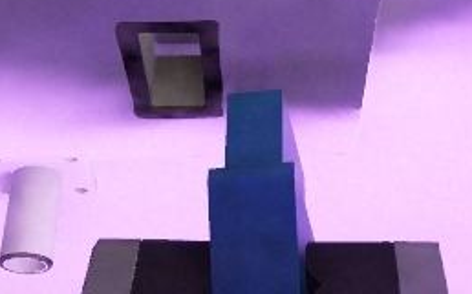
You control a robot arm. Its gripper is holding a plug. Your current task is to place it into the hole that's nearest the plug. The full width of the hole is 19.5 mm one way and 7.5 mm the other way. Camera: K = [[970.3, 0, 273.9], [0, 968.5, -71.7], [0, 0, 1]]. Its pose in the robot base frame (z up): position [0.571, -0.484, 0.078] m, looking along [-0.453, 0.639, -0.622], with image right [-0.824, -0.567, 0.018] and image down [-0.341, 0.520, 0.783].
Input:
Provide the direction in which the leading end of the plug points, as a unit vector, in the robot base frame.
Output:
[-0.10, 0.11, -0.99]
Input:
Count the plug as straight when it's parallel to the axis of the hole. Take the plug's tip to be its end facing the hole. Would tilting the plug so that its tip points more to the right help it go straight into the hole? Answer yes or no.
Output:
no
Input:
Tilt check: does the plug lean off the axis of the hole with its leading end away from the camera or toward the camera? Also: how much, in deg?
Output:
Away, 8 degrees
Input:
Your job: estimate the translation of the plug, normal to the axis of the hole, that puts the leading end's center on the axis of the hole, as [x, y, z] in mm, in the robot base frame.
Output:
[9.9, 6.4, 0.0]
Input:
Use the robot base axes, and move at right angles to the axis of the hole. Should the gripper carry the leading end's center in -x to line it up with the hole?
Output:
No
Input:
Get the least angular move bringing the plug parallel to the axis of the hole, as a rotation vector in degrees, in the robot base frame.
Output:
[-6, -6, 0]
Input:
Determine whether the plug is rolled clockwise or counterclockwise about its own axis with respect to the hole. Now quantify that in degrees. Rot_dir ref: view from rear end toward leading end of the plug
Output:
Counterclockwise, 10 degrees
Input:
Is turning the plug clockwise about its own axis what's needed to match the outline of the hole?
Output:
Yes
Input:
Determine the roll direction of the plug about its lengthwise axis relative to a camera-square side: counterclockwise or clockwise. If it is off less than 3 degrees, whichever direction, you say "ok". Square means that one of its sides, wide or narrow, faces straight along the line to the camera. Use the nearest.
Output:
Counterclockwise
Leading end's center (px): [268, 137]
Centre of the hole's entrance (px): [173, 74]
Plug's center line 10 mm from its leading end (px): [267, 212]
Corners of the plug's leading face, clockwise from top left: [227, 93], [282, 88], [304, 177], [255, 181]
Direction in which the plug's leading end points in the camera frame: [0.00, -0.69, 0.73]
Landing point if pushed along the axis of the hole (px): [267, 73]
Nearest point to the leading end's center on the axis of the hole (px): [170, 138]
